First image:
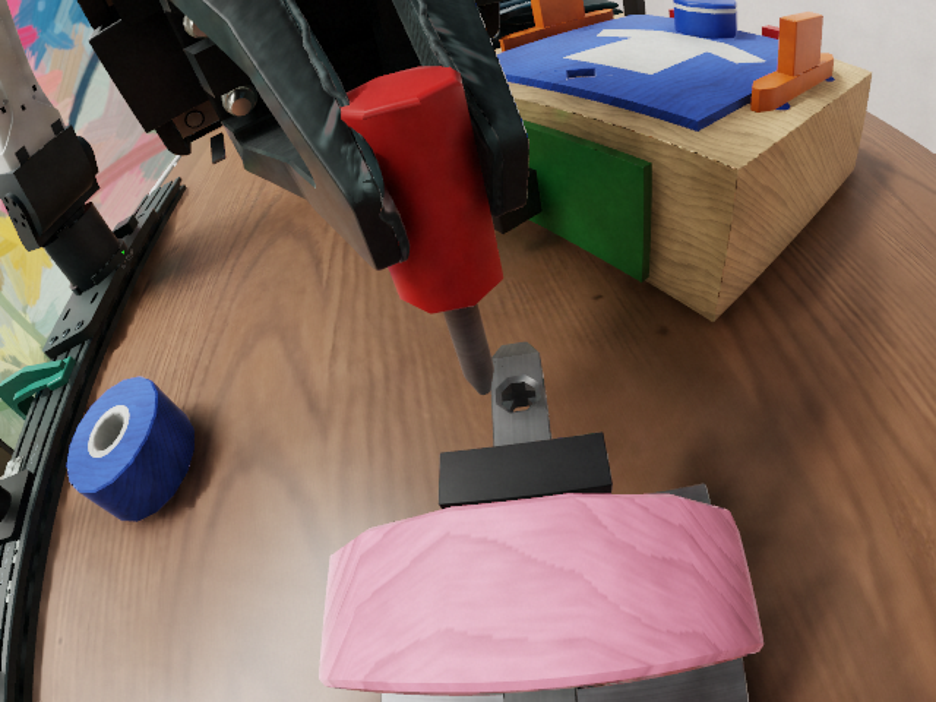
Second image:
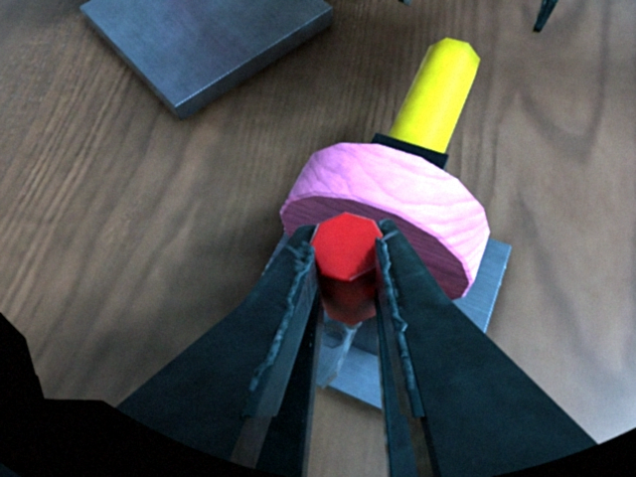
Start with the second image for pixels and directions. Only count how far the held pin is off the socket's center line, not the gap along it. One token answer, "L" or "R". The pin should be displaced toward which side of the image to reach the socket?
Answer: L
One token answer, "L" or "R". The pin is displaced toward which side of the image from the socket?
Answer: R
